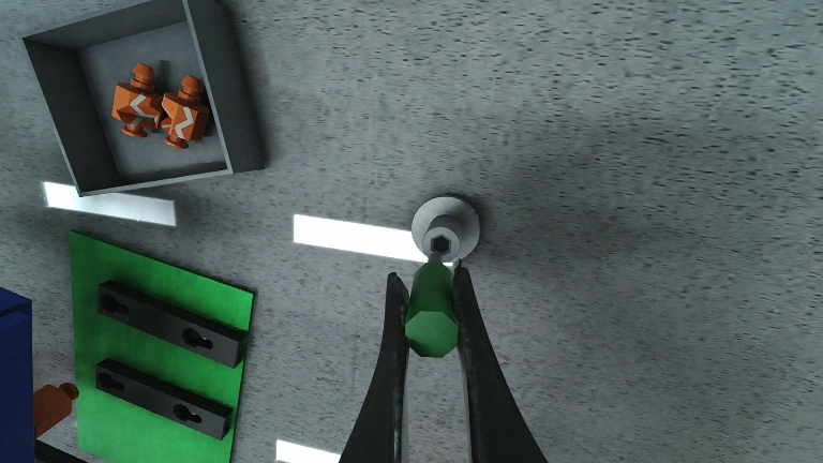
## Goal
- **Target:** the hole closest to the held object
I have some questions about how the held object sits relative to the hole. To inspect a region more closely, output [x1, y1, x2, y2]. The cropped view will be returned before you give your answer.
[390, 190, 500, 300]
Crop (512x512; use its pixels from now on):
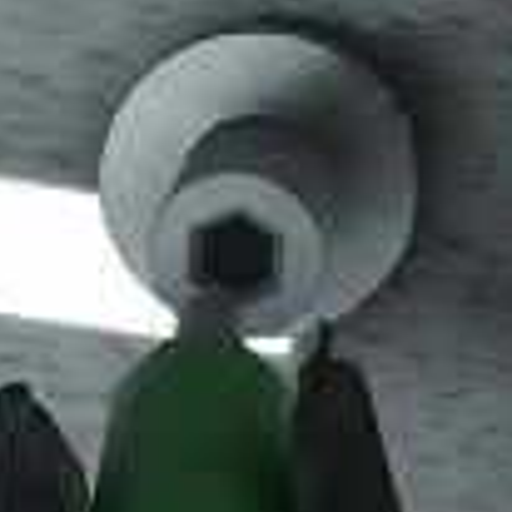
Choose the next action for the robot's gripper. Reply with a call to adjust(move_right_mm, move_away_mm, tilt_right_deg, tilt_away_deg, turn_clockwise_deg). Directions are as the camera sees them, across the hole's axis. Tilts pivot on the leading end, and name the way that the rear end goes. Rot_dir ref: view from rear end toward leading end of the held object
adjust(1.5, 1.5, -5, 1, 0)
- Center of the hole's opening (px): [235, 258]
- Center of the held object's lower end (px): [208, 302]
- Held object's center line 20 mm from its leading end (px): [205, 371]
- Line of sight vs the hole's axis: 18 degrees
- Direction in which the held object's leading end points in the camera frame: [0.08, -0.27, 0.96]
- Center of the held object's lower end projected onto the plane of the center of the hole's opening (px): [227, 243]
